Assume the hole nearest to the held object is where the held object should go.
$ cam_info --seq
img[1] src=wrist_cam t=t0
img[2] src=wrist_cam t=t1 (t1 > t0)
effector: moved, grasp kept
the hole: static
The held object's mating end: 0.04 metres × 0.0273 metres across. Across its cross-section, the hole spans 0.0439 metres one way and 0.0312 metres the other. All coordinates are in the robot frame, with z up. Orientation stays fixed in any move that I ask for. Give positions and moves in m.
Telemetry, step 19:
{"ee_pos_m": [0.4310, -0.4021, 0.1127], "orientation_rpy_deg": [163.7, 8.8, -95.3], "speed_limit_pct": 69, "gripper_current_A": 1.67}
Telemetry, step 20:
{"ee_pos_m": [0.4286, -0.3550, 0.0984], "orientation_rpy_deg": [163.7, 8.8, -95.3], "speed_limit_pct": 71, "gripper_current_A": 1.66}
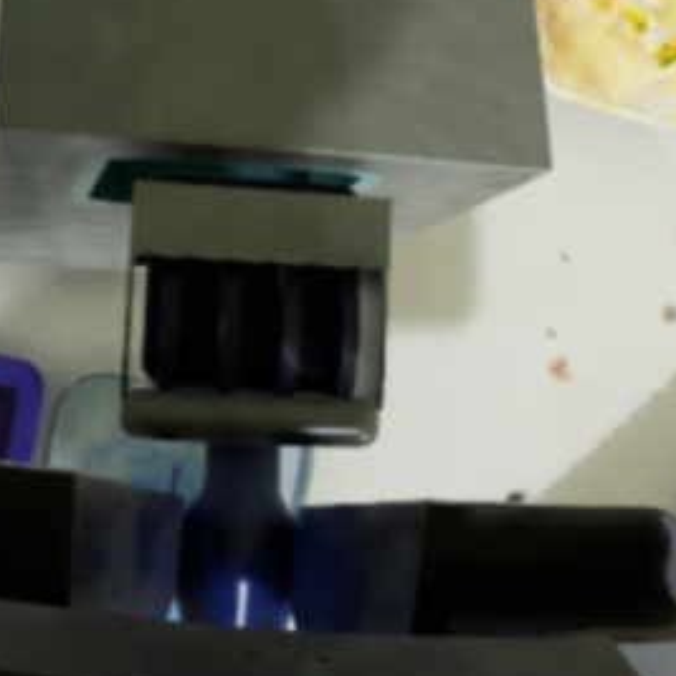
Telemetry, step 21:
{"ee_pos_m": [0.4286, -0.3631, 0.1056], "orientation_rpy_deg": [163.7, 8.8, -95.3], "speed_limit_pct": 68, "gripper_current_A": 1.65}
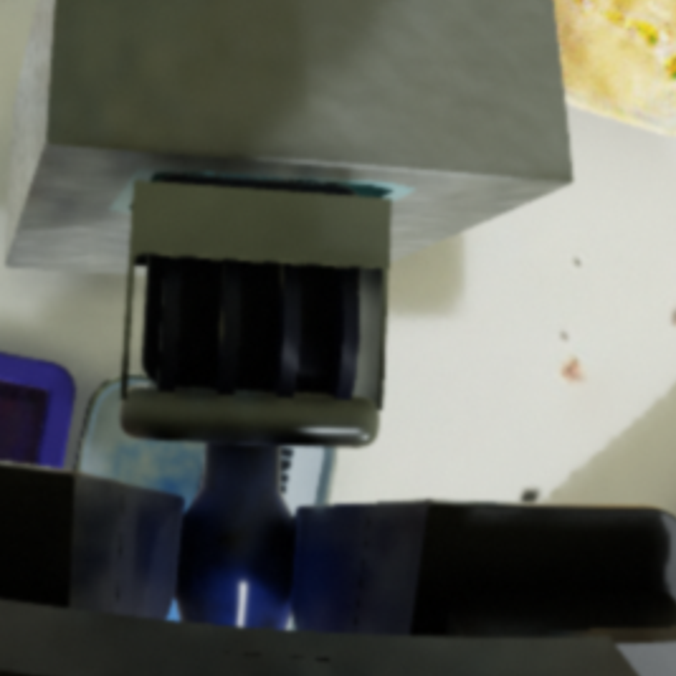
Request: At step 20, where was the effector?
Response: [0.4286, -0.3550, 0.0984]
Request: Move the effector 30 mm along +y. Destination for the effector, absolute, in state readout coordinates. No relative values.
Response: [0.4286, -0.3331, 0.1056]
